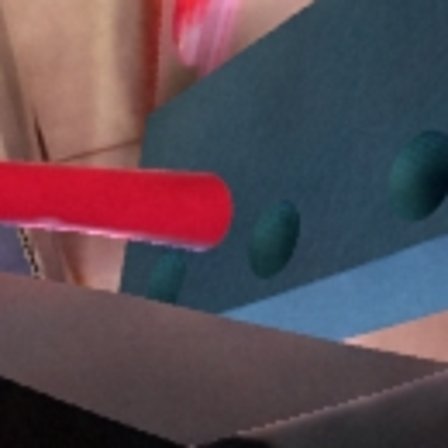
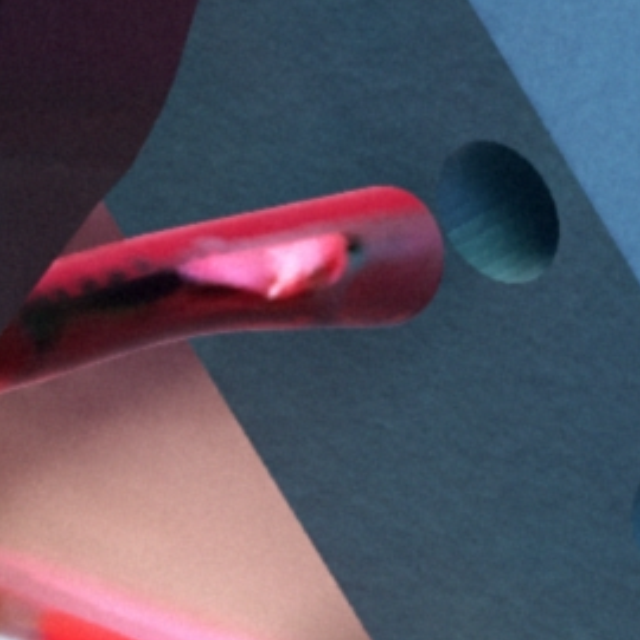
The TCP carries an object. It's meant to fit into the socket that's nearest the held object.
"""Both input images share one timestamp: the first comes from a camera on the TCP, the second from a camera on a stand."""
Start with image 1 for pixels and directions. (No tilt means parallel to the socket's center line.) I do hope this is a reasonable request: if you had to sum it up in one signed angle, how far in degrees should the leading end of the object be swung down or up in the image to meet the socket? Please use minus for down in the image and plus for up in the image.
-12°

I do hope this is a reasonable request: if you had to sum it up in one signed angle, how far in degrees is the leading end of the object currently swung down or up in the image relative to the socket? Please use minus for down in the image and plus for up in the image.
+12°

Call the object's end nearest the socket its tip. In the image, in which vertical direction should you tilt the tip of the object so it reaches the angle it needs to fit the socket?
Down

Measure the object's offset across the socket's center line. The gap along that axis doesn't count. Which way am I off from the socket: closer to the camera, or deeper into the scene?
Closer to the camera.

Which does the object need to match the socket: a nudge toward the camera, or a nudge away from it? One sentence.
It needs a nudge away from the camera.

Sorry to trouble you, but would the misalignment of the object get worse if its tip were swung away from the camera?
Yes

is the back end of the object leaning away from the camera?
no
